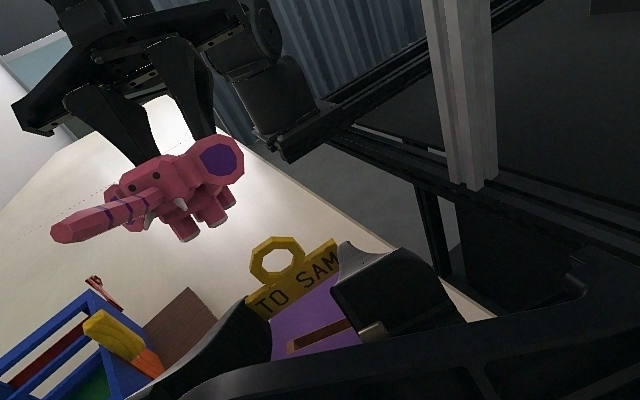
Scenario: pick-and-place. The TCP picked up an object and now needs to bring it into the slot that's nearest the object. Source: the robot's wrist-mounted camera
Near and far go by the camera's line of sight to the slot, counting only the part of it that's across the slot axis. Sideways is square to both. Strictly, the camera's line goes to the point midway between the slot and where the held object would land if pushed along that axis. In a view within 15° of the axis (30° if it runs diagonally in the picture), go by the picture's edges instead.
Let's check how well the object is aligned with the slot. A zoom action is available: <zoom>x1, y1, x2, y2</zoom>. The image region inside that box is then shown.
<zoom>240, 190, 430, 380</zoom>
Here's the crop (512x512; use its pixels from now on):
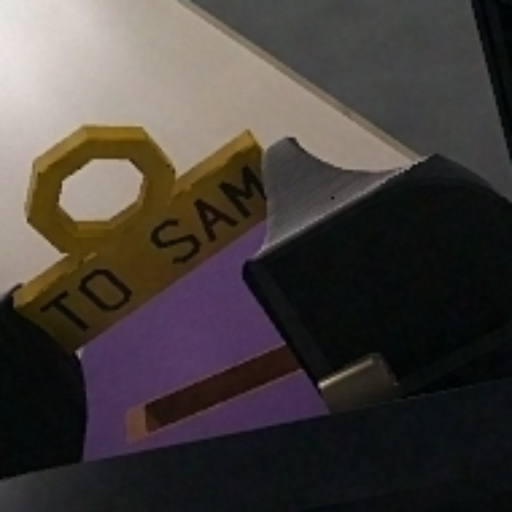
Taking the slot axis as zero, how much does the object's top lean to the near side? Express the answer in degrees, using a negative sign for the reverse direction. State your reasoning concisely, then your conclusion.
If it were straight, the object would be seen about 44° from end-on
It's seen about 44° from end-on
Its top leans 44 - 44 = 0°
Final answer: 0
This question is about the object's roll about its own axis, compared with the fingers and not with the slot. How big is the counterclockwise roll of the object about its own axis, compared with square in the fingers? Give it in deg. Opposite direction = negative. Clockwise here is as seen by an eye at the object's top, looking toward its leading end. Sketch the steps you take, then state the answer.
Across its leading end, its midline runs from (65, 350) to (293, 191)
Square in the fingers, that would run from (63, 335) to (300, 203)
So it's rolled about 8° counterclockwise
Final answer: 8
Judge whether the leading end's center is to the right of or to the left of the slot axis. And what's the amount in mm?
Left, 3.6 mm
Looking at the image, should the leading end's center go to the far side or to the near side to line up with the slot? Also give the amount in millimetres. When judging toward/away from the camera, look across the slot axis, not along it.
Near side, 6.4 mm
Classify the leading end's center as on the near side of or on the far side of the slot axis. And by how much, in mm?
Far side, 6.4 mm
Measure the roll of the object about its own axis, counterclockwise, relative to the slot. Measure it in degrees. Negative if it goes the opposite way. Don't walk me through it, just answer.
9
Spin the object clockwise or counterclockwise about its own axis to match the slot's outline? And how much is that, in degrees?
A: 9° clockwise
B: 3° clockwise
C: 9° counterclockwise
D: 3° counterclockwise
A
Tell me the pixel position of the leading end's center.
(179, 270)
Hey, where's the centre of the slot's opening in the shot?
(267, 367)
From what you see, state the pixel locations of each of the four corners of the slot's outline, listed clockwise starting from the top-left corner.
(143, 404), (387, 300), (399, 327), (147, 434)
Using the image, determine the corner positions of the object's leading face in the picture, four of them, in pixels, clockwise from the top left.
(63, 341), (289, 184), (298, 198), (67, 359)
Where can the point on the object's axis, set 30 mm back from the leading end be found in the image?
(85, 174)
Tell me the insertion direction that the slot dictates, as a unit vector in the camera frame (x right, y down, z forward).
[0.38, 0.75, 0.54]
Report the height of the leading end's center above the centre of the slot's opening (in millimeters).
28.3 mm
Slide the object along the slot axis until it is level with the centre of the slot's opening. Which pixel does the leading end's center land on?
(237, 355)
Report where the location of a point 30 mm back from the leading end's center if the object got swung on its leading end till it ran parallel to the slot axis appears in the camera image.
(103, 160)
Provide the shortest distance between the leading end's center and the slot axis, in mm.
7.4 mm
